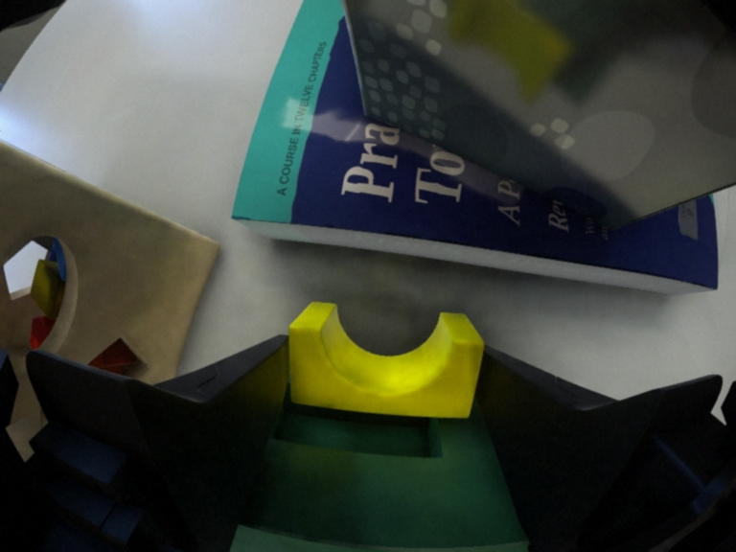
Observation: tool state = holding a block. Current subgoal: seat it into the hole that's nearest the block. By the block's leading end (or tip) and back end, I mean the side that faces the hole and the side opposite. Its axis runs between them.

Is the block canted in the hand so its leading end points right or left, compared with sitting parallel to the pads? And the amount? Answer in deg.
0°
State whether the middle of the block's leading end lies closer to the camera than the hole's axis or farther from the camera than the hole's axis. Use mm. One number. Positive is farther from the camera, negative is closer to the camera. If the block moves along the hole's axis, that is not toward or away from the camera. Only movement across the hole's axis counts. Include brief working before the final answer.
Leading end at (381, 392), hole at (351, 418)
Gap along the axis ≈ 5.6 mm
Pushed straight in, it lands at (380, 403)
Its miss has a component of 16.7 px farther from the camera
Scale that way ≈ 1.77 px/mm
Offset = 16.7 / 1.77 = 9.4 mm
=> 9.4
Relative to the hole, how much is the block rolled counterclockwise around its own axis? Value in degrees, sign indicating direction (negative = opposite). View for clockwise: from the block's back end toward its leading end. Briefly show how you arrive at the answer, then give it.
Across its leading end, its midline runs from (301, 383) to (461, 396)
Matched to the hole, that would run from (301, 383) to (461, 396)
So it's rolled about 0°
=> 0
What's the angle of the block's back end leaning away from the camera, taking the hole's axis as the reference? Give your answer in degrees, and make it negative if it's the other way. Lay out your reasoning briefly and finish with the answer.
If it were straight, the block would be seen about 52° from end-on
It's seen about 59° from end-on
Its back end leans 59 - 52 = 7° farther from the camera, so its leading end points closer to the camera
=> 7
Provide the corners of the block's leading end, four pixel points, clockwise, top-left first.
(311, 366), (455, 378), (469, 419), (290, 404)
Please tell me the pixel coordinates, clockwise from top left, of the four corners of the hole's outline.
(281, 381), (435, 397), (442, 457), (252, 434)
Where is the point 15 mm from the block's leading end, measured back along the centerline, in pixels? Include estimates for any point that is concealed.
(384, 355)
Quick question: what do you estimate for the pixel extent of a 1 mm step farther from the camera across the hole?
1.9
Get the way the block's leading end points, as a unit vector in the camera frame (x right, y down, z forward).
[-0.06, 0.98, 0.19]
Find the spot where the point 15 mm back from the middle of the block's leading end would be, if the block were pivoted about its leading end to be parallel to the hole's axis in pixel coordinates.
(384, 358)
